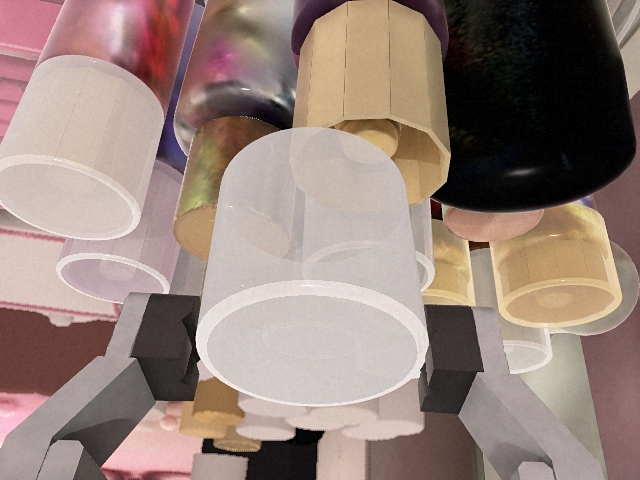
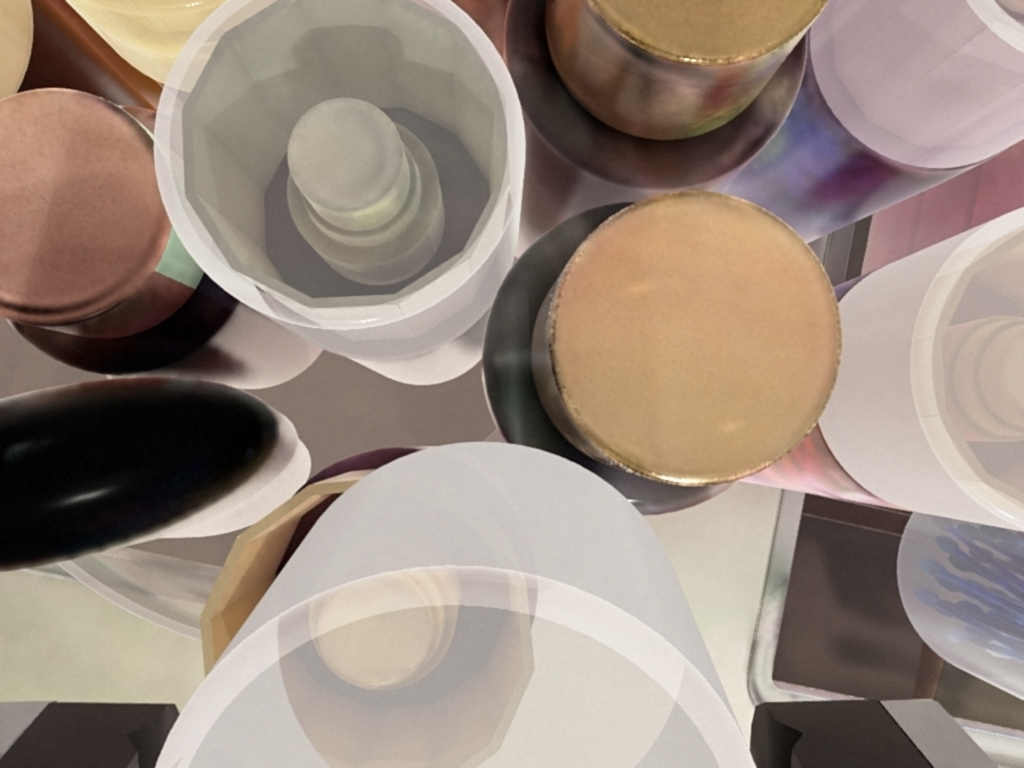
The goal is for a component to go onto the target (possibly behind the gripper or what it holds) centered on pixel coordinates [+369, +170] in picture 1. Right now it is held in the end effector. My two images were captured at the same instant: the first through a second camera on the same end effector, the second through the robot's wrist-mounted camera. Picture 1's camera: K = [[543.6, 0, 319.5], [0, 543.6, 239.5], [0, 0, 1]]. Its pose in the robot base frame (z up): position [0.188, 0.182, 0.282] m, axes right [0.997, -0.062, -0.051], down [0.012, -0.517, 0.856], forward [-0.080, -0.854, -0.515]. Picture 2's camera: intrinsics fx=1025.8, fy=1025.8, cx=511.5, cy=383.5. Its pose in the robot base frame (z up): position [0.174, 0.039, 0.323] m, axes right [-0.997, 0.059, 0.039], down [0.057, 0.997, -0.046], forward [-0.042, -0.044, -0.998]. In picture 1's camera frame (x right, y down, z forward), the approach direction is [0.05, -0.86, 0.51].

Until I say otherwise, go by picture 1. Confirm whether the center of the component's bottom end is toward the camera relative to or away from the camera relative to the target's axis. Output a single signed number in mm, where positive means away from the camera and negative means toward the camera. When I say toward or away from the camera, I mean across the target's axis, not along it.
2

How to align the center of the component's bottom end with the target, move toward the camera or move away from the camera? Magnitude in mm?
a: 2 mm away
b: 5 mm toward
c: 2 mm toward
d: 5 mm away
c

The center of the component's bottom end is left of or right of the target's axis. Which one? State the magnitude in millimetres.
Left, 15 mm

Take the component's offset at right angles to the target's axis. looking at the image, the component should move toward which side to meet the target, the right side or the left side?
the right side

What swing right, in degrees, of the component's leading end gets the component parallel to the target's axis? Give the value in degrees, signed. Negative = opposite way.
2

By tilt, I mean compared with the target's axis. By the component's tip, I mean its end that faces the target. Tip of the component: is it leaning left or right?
Left.

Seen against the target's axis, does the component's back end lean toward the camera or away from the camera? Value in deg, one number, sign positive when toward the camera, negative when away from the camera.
11

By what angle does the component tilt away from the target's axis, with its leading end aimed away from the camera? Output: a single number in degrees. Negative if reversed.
11

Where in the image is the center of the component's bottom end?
(313, 202)

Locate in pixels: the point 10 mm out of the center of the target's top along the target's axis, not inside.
(369, 201)

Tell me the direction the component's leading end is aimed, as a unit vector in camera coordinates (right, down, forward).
[0.01, -0.74, 0.67]

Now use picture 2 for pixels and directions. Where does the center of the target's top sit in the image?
(368, 643)

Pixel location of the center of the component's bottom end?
(482, 641)

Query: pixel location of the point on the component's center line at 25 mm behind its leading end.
(474, 744)

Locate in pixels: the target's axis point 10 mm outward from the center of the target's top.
(359, 661)

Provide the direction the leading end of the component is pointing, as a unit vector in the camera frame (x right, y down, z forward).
[0.00, -0.14, 0.99]

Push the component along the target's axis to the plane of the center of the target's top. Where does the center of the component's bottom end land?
(481, 626)

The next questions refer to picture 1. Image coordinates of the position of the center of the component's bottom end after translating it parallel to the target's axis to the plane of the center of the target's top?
(315, 173)
